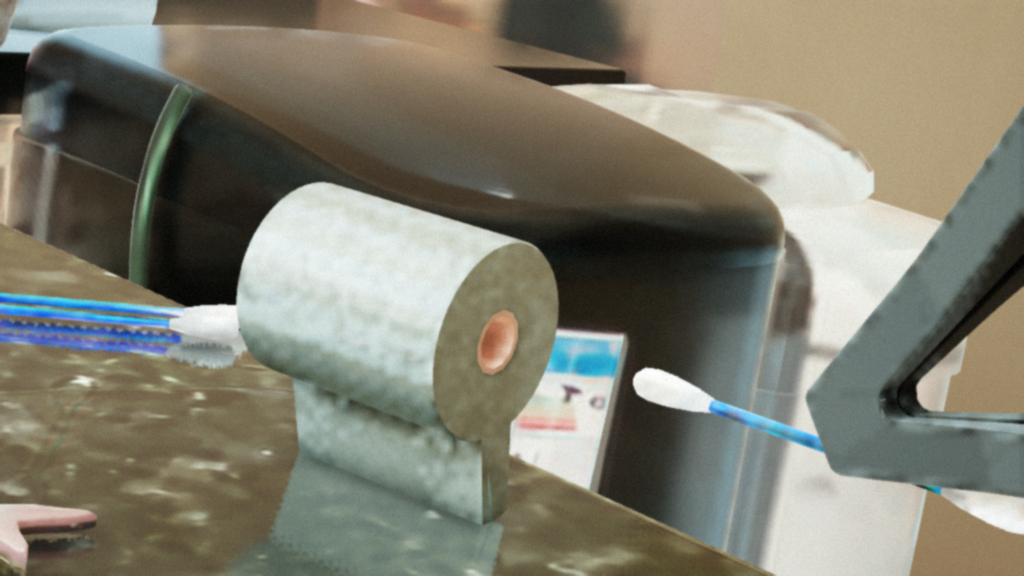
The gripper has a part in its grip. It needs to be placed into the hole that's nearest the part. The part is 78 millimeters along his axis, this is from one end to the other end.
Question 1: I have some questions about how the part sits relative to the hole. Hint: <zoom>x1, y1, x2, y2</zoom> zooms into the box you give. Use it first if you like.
<zoom>380, 186, 770, 576</zoom>
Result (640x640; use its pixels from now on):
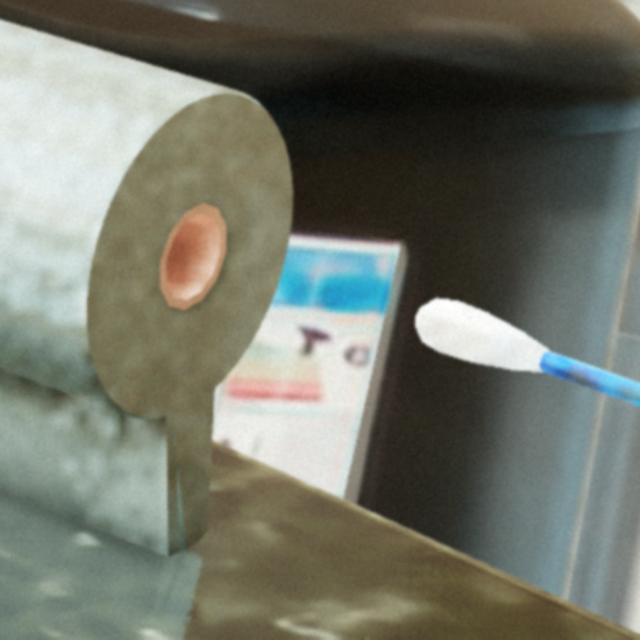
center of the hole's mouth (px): [193, 256]
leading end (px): [420, 316]
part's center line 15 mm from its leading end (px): [534, 357]
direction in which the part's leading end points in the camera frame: [-0.75, -0.25, 0.61]
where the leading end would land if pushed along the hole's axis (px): [200, 243]
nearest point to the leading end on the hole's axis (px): [413, 331]
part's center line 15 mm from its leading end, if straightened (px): [539, 356]
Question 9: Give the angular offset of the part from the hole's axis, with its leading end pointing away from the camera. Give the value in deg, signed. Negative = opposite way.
4
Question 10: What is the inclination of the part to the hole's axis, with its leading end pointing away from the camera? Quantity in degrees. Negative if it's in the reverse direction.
4
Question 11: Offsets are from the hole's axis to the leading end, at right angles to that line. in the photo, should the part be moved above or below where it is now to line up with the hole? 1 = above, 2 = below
2
